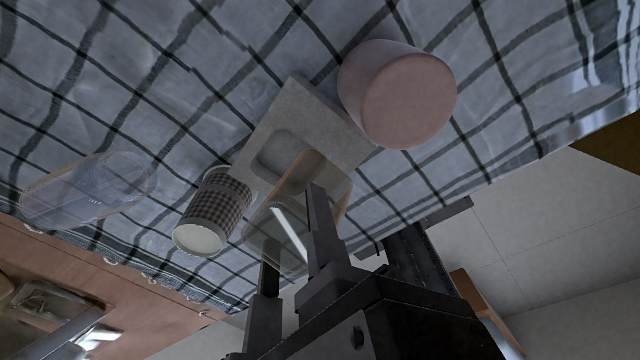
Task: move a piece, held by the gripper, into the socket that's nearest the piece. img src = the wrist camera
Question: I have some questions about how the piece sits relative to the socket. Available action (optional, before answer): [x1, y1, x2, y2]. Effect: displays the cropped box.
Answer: [180, 90, 390, 300]
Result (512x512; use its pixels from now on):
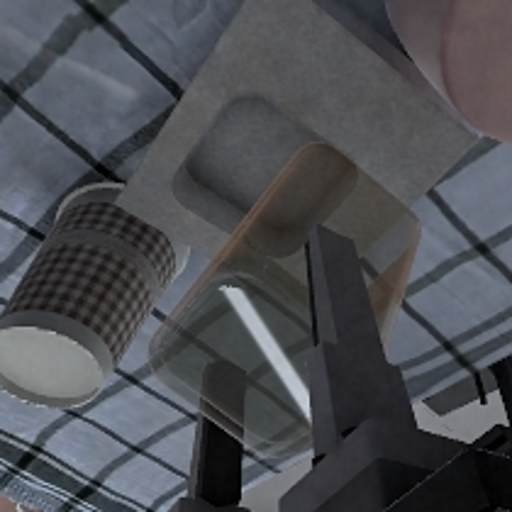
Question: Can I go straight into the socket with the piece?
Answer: No. Tilt the piece's tail end 12.6° right and 5.7° away from the camera, pivoting on its leading end. Move the piece 31 mm left and 13 mm toward the camera. Then push it straight in.
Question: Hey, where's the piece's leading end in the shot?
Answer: (329, 230)
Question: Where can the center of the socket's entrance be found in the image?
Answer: (264, 182)
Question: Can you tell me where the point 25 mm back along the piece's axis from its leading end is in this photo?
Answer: (314, 257)
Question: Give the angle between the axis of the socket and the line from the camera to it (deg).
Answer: 29.7
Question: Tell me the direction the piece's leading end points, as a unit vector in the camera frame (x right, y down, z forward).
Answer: [0.20, -0.41, 0.89]
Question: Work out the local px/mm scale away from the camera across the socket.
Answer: 2.0
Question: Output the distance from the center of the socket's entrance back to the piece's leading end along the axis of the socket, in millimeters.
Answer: 10
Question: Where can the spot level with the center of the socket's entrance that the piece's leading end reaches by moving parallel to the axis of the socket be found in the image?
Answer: (329, 218)
